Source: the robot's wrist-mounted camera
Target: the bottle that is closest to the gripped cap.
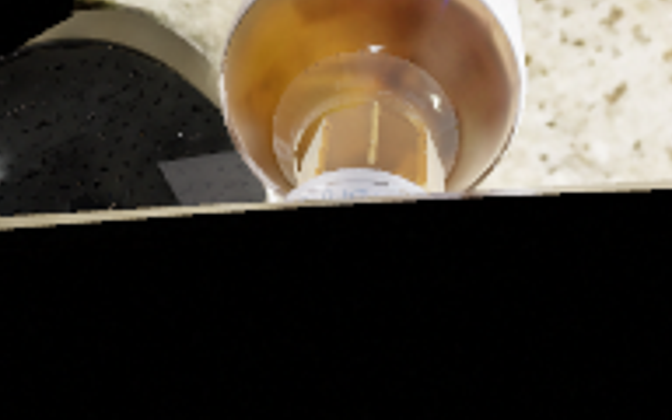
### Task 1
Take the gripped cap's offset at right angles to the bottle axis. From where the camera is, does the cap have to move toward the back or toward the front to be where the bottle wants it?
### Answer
back

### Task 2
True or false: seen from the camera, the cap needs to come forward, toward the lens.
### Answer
False

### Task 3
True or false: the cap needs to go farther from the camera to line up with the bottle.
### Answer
True
